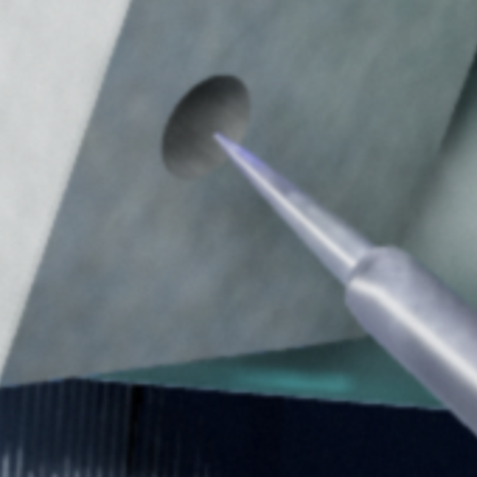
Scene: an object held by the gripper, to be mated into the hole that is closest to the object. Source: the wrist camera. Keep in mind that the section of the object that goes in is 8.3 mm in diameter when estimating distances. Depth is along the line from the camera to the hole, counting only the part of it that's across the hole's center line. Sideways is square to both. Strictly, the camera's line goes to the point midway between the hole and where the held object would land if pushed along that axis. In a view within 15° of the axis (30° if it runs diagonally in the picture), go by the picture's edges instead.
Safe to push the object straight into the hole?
Not yet. Tilt the object's back end 7 deg toward the top of the picture and 13 deg toward the viewer, pivoting on its leading end. Then guide it straight in.

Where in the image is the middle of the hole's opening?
(207, 127)

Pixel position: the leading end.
(216, 134)

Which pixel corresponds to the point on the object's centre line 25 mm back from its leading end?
(394, 296)

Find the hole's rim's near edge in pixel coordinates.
(175, 106)

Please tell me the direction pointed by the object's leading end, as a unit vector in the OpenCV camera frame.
[-0.70, -0.54, 0.47]

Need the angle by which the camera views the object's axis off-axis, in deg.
64 deg

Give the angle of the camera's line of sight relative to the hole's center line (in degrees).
50 deg

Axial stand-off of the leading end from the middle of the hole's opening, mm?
1.3 mm

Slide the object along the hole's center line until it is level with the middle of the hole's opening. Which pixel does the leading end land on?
(207, 128)

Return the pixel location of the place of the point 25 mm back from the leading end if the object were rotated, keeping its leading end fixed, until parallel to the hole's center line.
(392, 255)
